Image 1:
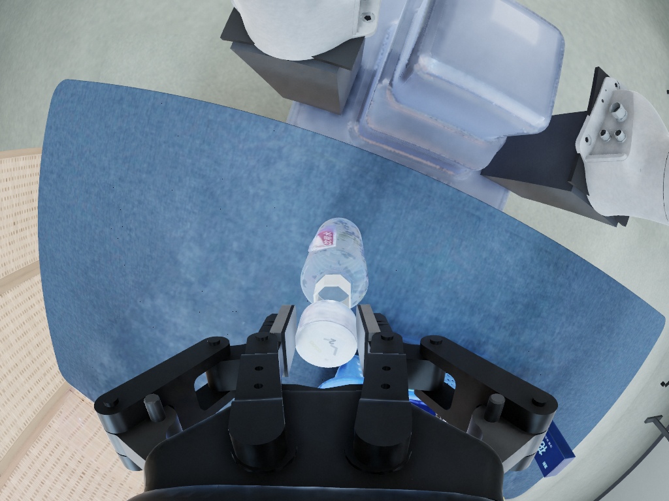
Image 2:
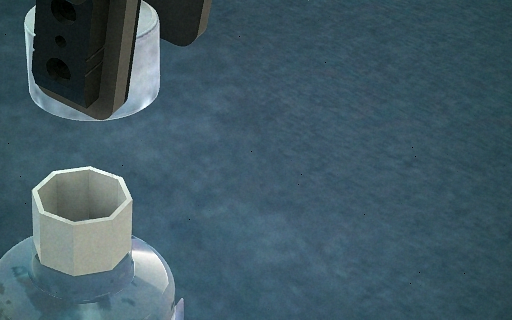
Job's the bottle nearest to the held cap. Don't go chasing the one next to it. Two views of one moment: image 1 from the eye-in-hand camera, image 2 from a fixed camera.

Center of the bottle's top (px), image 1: (332, 301)
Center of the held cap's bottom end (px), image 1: (328, 322)
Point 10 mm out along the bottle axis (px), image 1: (331, 308)
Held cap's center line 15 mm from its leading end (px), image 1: (326, 338)
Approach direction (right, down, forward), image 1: [0.04, -0.30, 0.95]
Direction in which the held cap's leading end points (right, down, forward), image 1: [0.06, -0.37, 0.93]
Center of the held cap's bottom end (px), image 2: (95, 91)
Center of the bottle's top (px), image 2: (82, 194)
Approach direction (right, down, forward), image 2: [-0.09, 0.82, 0.57]
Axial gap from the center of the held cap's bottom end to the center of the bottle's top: 34.0 mm
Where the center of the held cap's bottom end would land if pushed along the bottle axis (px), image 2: (93, 197)
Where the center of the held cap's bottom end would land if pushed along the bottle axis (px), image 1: (331, 297)

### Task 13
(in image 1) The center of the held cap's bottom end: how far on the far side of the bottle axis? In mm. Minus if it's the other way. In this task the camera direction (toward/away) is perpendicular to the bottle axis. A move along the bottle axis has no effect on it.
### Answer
-3.4

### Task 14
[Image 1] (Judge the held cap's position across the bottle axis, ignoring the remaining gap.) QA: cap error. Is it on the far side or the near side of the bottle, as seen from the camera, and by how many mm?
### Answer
Near side, 3.4 mm

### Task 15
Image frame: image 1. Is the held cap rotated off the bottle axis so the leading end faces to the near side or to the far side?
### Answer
Near side

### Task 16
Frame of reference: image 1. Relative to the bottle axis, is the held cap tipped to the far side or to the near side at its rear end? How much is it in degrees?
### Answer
4 deg to the far side

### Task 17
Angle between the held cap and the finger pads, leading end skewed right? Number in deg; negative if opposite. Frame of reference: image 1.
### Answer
5
